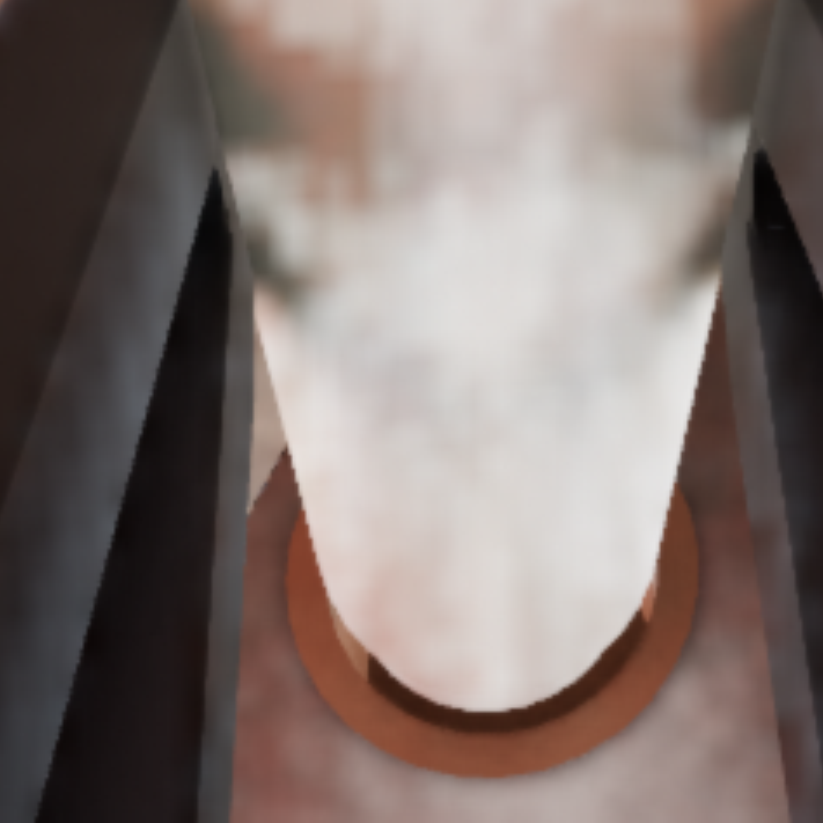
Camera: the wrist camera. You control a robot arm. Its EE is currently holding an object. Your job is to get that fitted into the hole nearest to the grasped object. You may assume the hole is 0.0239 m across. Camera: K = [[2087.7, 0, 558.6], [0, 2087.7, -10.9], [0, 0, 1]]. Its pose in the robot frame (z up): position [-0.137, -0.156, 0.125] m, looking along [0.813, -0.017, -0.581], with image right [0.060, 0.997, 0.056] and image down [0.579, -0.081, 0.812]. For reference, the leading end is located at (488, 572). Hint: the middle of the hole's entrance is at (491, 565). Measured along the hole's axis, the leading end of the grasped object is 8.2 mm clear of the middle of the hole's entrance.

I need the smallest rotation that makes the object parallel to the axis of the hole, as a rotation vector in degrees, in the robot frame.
[0, -3, 3]
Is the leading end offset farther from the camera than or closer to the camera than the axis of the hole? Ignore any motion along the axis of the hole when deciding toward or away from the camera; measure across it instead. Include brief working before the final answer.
Leading end at (488, 572), hole at (491, 565)
Gap along the axis ≈ 8.2 mm
Pushed straight in, it lands at (495, 612)
Its miss has a component of 47.5 px closer to the camera
Scale that way ≈ 13.56 px/mm
Offset = 47.5 / 13.56 = 3.5 mm
So: closer
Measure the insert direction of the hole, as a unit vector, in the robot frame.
[1.00, -0.02, 0.00]
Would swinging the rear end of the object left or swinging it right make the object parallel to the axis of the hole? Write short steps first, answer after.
Leading end at (488, 572)
50 mm back along its center line: (485, 248)
If it were straight, that would be at (421, 210)
The difference has a component of 55.3 px right
At about 20.67 px/mm, that's 55.3 / 20.67 = 2.7 mm
Its rear end leans asin(2.7 / 50) = 3° that way, so its leading end points left
So: left
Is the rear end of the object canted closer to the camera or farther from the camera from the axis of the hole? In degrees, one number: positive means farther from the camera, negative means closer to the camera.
-3
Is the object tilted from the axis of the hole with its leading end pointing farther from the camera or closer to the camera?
farther
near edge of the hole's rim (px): (522, 730)
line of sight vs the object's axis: 18 degrees
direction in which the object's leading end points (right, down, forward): [-0.03, 0.55, 0.84]
